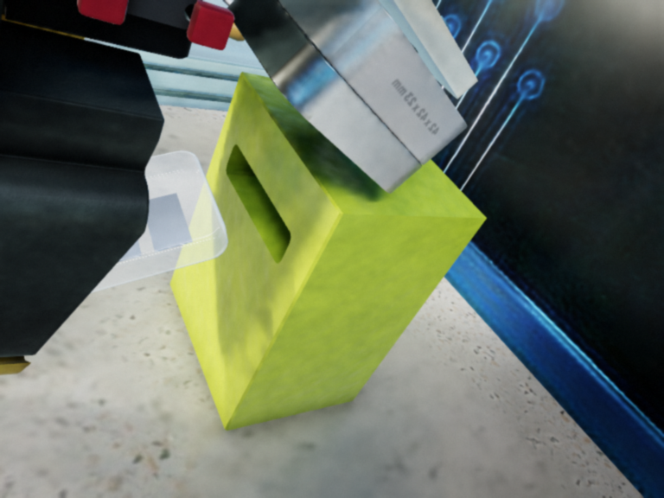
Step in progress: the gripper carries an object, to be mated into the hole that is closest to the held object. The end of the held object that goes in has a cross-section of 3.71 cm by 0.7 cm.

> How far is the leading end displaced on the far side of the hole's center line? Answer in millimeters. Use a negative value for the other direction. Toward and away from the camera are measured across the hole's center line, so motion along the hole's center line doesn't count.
0
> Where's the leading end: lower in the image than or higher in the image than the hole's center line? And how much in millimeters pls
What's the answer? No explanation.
1 mm higher
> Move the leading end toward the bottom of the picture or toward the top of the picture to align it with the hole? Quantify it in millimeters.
1 mm down
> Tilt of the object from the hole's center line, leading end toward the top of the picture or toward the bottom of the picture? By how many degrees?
17 degrees up
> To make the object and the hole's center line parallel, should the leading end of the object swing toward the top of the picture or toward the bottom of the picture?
Down
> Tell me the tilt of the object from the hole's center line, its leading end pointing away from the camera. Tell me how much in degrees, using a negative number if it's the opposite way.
-18
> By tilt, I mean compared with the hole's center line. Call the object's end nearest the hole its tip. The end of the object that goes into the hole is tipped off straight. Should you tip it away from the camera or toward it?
away
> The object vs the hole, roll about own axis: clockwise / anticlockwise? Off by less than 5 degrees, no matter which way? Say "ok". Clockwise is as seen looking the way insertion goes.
ok
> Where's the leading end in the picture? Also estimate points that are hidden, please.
[212, 196]
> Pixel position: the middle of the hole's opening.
[255, 200]
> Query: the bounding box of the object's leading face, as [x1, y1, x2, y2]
[195, 148, 232, 251]
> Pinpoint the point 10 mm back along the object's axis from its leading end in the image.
[173, 206]
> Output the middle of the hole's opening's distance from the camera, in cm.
14.6 cm
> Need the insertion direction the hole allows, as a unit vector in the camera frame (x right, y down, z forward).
[0.80, -0.02, 0.60]
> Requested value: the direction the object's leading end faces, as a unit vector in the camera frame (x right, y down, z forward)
[0.92, -0.27, 0.28]
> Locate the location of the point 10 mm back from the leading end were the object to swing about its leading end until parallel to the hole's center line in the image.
[174, 194]
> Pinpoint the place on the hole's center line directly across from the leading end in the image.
[212, 198]
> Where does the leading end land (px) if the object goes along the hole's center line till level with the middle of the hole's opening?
[255, 198]
